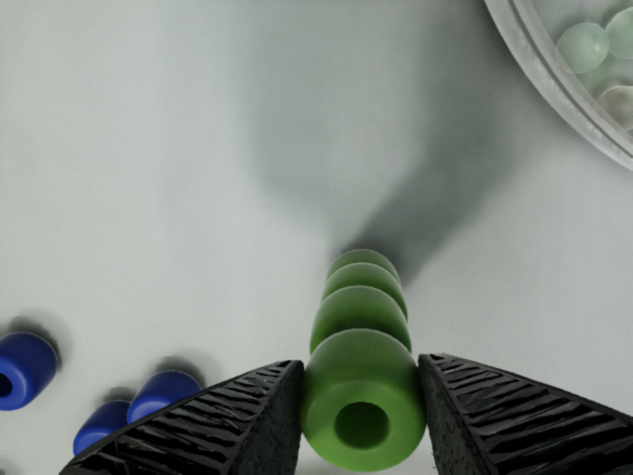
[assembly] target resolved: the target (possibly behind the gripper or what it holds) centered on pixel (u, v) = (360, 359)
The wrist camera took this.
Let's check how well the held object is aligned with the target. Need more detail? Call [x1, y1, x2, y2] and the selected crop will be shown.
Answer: [280, 255, 500, 475]
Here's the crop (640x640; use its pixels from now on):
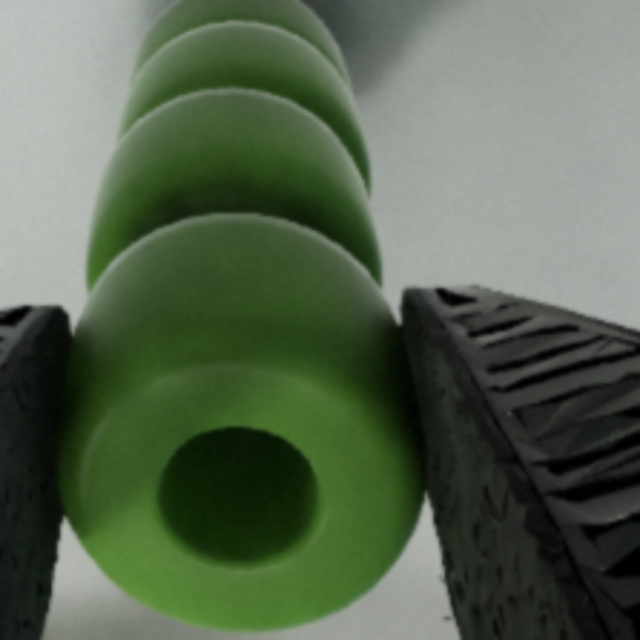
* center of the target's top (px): [234, 303]
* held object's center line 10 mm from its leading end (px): [237, 417]
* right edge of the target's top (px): [379, 299]
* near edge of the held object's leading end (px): [229, 203]
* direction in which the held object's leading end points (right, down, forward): [0.08, -0.31, 0.95]
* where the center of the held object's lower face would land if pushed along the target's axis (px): [234, 301]
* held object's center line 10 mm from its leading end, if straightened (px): [240, 417]
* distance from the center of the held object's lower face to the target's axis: 0.2 mm
